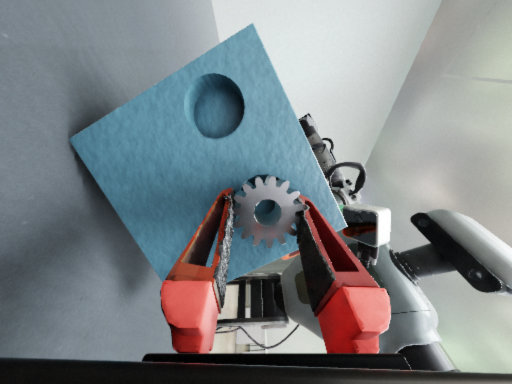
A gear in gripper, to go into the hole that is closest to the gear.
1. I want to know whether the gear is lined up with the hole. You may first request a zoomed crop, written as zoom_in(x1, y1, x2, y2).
zoom_in(220, 160, 330, 270)
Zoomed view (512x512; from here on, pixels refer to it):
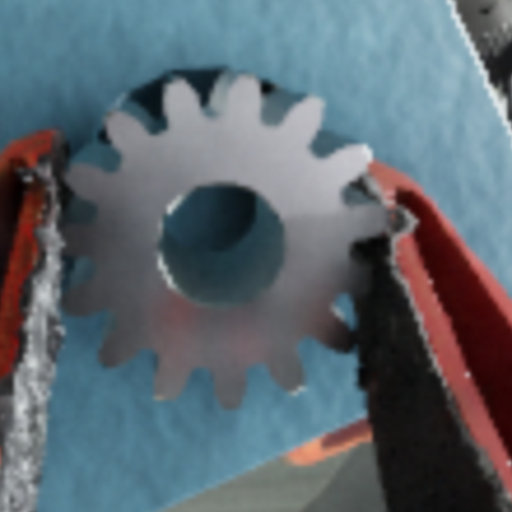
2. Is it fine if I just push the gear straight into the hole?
Yes. It's lined up and straight, so slide it straight in.
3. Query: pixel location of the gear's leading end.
(208, 205)
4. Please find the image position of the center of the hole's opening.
(207, 199)
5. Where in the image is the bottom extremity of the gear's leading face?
(207, 334)
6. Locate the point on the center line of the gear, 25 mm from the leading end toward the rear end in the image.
(221, 245)
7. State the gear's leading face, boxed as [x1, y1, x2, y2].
[75, 72, 341, 334]
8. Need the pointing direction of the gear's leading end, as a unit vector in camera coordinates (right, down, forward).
[-0.01, -0.11, 0.99]
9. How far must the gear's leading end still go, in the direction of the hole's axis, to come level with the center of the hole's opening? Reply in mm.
Can't tell exactly from nearly end-on: probably 0 to 8 mm. A side view would help.
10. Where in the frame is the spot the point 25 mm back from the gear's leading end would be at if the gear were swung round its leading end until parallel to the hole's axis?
(214, 250)
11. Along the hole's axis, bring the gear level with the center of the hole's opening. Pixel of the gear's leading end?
(207, 200)
